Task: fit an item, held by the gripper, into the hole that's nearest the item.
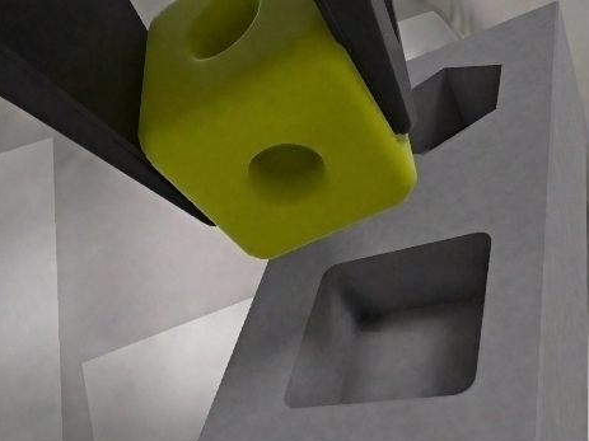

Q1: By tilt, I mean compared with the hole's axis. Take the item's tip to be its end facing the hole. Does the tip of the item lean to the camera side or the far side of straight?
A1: It leans to the far side, by 12°.

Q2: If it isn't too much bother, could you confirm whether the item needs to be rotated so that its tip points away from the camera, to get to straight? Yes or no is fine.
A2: No

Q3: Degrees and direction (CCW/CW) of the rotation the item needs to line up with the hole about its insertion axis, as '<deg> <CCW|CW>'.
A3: 14 CW

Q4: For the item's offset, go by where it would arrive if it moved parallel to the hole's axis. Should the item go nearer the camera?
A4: Yes

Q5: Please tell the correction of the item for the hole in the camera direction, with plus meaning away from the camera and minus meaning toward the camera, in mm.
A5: -20.9 mm

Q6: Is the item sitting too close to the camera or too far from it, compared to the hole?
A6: Too far
